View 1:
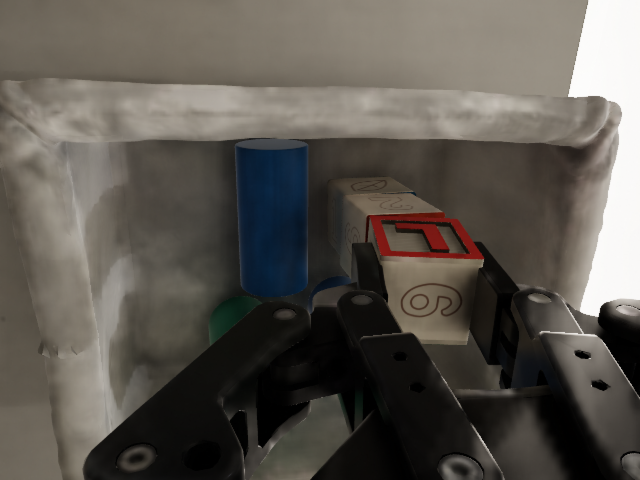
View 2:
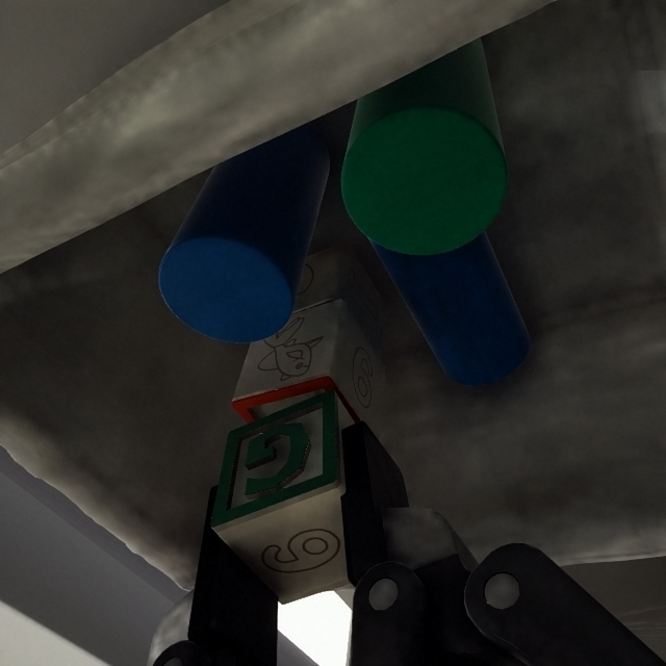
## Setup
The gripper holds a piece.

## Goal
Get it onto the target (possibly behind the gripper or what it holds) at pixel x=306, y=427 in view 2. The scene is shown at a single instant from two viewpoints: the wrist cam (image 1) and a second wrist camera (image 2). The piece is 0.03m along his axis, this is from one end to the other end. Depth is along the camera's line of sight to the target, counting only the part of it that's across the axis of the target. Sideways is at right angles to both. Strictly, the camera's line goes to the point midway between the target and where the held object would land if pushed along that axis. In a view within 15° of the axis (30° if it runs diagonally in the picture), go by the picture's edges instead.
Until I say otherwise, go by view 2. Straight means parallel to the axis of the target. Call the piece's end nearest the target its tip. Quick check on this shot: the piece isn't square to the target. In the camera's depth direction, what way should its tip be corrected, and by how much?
Toward the camera, 12°

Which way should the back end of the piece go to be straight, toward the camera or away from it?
Away from the camera, by 12°.

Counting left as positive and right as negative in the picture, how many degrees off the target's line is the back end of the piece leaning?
-6°

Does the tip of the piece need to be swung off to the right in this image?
Yes.

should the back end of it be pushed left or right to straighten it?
left

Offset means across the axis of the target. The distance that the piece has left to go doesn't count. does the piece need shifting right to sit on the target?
no

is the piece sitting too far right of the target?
yes

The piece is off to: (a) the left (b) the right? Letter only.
b

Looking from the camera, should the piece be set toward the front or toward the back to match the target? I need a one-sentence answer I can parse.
It should be set toward the front.

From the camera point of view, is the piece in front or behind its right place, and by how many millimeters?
Behind, 0.7 mm

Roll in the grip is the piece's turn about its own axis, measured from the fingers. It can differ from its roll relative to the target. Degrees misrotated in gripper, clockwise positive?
+3°

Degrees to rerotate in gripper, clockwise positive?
-3°
